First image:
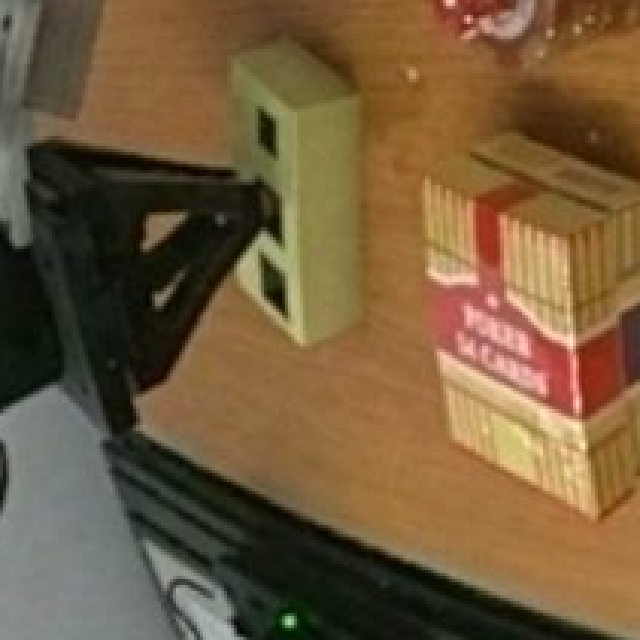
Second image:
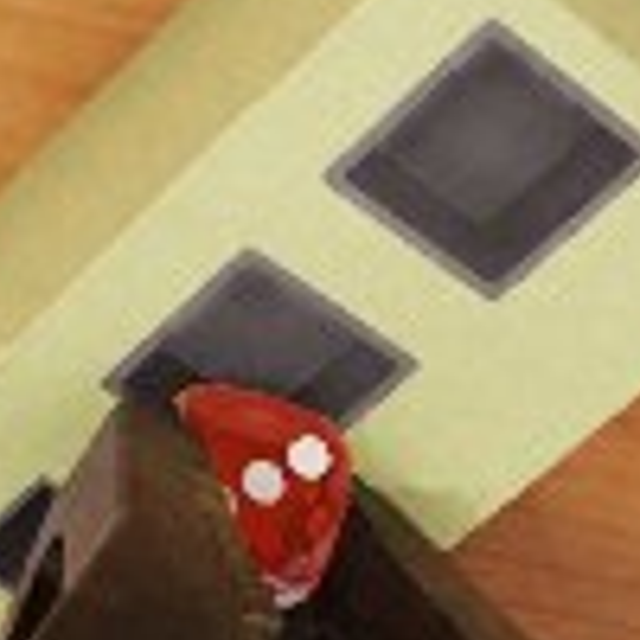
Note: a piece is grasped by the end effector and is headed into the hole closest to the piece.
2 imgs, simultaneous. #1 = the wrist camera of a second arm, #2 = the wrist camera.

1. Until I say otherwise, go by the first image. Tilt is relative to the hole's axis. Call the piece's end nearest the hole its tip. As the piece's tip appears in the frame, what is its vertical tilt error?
Tip tilted down
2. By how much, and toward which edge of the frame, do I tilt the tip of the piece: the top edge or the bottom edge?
33.2° toward the top edge
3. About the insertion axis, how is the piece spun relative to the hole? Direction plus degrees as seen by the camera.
CCW 20.7°
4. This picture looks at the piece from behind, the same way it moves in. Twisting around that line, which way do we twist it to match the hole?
Clockwise.
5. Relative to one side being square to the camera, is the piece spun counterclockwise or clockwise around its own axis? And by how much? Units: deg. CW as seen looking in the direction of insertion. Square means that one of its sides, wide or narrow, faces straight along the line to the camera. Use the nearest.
Unclear from this view: probably between 9.0° clockwise and 23.0° counterclockwise. I'd look again from closer, or from another side.
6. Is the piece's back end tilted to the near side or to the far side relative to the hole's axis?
near side
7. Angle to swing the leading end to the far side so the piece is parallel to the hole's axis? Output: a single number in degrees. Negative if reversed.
-14.1
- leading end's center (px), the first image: [257, 215]
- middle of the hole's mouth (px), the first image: [269, 211]
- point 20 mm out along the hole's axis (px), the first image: [228, 226]
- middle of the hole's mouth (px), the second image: [260, 375]
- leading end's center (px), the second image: [260, 416]
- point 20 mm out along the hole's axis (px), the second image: [265, 522]
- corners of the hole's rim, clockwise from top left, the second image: [117, 383], [249, 261], [403, 365], [269, 480]
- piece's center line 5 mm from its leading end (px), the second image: [247, 467]
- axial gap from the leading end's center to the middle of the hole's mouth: 5.7 mm
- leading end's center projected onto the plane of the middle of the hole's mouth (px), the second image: [259, 377]
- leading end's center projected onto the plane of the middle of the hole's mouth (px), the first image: [269, 210]
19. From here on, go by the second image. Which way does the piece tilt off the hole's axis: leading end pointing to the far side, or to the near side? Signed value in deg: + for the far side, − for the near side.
-32.3
